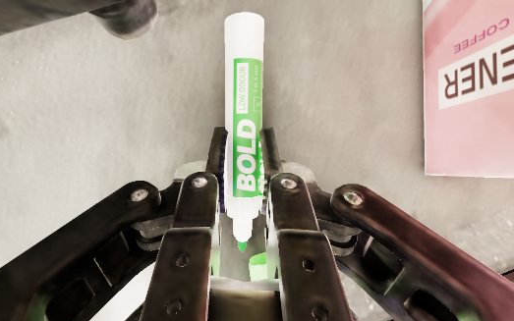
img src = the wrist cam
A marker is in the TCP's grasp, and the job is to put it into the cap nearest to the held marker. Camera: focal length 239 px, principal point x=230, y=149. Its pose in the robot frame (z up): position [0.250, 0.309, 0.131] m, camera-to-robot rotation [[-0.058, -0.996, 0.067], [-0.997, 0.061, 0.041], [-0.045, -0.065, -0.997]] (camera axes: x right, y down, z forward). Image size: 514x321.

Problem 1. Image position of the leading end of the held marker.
x=242, y=251

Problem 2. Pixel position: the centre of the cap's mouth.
x=262, y=258

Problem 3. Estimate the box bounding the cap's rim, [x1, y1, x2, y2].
[249, 253, 275, 264]

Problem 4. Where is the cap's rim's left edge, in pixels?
x=249, y=261

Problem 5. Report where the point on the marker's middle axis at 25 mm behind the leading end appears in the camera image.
x=242, y=202

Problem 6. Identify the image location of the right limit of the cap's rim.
x=275, y=255

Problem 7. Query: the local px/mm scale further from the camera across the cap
0.8

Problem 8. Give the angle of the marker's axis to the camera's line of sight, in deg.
63

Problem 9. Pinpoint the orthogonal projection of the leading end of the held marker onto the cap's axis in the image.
x=259, y=245

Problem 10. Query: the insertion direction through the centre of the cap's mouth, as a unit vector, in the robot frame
[-0.99, -0.15, 0.00]

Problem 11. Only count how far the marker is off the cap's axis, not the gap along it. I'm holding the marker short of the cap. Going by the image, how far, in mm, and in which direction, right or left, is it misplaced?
9.4 mm, left

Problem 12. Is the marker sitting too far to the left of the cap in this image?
Yes

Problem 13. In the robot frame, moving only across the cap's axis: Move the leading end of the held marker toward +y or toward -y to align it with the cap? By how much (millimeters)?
9.2 mm -y

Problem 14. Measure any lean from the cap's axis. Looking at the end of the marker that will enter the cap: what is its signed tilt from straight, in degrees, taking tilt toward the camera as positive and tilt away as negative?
-9°

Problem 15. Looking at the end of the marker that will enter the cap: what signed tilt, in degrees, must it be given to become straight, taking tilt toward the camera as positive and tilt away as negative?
9°

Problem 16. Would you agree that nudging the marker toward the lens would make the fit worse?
Yes

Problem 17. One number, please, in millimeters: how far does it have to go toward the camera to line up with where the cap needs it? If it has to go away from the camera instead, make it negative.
-3.1 mm

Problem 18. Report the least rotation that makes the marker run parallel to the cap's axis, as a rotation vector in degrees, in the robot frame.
[-1, 8, 13]
